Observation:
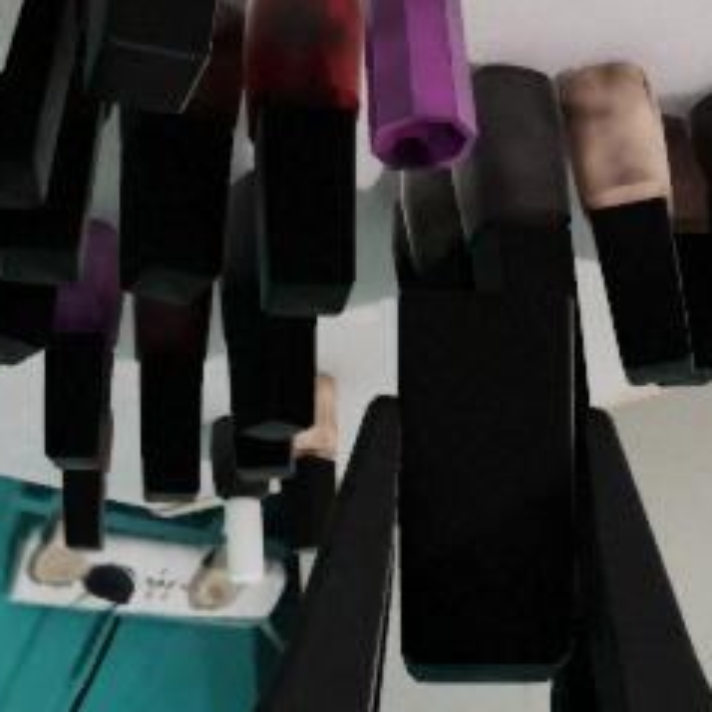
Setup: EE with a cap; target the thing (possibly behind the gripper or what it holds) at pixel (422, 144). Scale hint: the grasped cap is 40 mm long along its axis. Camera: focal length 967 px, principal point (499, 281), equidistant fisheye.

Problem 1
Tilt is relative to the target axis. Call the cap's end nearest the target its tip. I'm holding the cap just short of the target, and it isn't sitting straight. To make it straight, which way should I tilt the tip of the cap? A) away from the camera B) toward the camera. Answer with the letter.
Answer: B

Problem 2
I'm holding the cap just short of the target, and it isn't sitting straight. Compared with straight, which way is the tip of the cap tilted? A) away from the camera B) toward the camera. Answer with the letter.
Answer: A

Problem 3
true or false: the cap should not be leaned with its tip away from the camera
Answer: true

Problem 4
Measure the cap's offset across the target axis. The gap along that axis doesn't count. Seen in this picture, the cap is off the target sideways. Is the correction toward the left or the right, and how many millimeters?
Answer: Toward the left, 5.1 mm

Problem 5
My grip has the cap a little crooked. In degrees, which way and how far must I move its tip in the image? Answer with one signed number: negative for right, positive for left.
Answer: 6°

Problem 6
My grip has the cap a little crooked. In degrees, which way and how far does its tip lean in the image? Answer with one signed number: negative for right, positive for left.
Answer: -6°

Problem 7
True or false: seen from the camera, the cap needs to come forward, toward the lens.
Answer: False

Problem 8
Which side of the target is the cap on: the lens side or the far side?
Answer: the lens side
